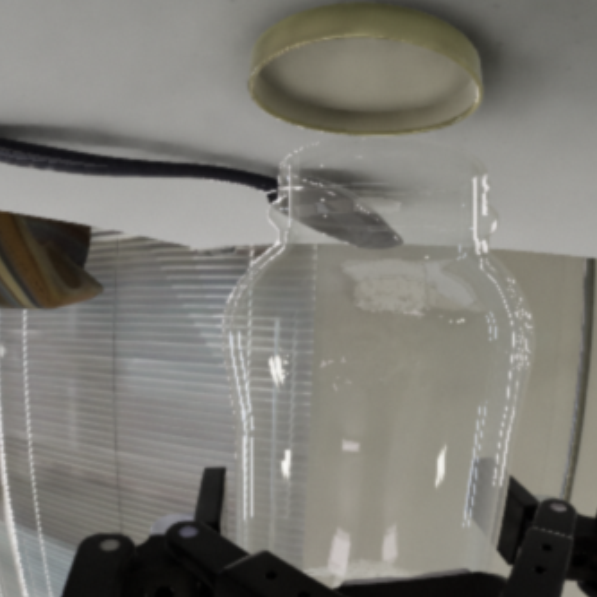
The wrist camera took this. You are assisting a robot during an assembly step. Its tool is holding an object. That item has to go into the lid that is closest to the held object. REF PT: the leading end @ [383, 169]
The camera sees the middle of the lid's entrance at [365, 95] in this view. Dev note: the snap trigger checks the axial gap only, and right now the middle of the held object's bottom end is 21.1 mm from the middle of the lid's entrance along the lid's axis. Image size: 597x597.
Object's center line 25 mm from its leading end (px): [383, 254]
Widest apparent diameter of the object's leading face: 207 px
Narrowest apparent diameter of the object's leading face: 59 px
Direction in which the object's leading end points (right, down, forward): [0.02, -0.98, -0.19]
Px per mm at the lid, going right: 3.5
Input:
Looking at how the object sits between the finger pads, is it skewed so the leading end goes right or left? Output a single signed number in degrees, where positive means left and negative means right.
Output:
-1
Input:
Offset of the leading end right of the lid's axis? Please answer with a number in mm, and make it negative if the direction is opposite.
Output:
5
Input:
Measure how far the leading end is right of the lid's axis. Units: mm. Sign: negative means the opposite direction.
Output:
5
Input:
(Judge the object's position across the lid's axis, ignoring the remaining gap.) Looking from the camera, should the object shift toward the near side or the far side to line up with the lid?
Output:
Near side
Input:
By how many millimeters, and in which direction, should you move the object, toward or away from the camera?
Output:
5 mm toward the camera
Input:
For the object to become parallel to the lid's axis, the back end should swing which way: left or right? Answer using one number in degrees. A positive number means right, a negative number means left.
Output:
-1
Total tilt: 1°
